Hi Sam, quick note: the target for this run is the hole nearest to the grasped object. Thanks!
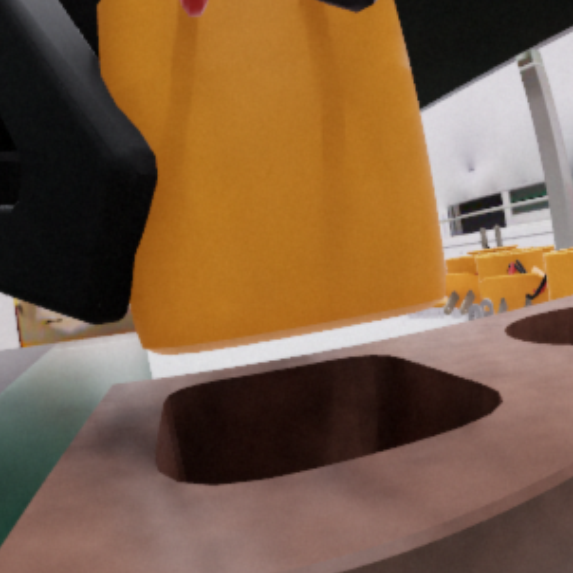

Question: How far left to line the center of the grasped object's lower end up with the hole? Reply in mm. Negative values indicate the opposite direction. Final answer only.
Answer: -1.7
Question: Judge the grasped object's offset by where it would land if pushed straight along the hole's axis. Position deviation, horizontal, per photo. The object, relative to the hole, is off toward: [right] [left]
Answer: Left
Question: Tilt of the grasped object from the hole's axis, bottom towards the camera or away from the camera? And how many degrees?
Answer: Towards, 2.1°
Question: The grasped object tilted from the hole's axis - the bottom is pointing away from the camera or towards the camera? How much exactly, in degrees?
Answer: Towards, 2.1°
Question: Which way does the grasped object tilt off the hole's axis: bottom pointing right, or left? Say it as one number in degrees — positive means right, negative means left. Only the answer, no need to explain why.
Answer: 1.3
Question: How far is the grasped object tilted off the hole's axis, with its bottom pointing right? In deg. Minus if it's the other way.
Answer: 1.3
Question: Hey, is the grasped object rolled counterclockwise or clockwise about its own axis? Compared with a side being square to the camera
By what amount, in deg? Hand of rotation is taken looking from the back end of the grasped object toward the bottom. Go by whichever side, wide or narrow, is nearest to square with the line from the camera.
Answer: Counterclockwise, 9.4°
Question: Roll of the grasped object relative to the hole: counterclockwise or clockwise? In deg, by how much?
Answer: Clockwise, 1.7°
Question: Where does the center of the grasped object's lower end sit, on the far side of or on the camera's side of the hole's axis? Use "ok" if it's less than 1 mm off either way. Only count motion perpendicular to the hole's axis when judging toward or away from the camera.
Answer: Camera's side
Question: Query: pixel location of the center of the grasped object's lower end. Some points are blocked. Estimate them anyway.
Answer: x=283, y=324
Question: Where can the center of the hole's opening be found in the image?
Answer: x=308, y=399
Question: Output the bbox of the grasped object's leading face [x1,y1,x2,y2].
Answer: [142, 302, 446, 359]
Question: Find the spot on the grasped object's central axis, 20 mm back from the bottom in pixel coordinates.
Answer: x=255, y=150
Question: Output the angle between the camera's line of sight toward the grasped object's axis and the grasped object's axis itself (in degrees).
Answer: 85.4°
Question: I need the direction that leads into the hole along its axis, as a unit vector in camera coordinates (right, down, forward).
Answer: [0.14, 0.99, 0.01]
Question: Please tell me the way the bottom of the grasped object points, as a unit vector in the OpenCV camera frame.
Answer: [0.16, 0.99, -0.03]
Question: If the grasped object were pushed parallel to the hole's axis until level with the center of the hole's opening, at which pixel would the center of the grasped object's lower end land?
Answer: x=294, y=407
